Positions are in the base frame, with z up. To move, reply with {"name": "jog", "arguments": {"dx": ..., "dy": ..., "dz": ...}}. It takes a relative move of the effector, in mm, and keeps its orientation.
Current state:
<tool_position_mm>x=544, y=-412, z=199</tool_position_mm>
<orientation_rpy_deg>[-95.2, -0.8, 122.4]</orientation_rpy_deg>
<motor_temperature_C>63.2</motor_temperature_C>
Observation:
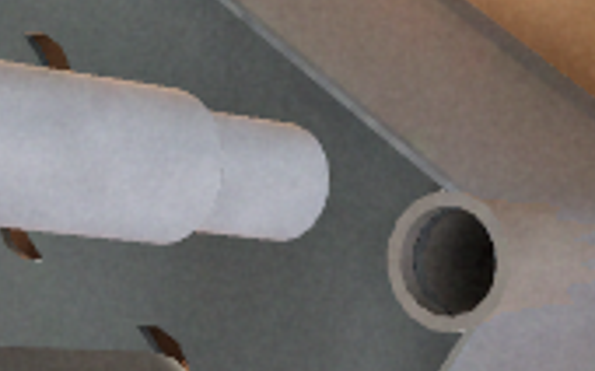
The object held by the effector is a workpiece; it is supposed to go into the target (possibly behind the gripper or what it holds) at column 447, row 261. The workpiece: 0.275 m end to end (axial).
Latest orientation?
[-95.2, -0.8, 122.4]
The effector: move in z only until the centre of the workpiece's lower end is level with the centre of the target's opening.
{"name": "jog", "arguments": {"dx": 0, "dy": 0, "dz": -37}}
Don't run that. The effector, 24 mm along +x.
{"name": "jog", "arguments": {"dx": 24, "dy": 0, "dz": 0}}
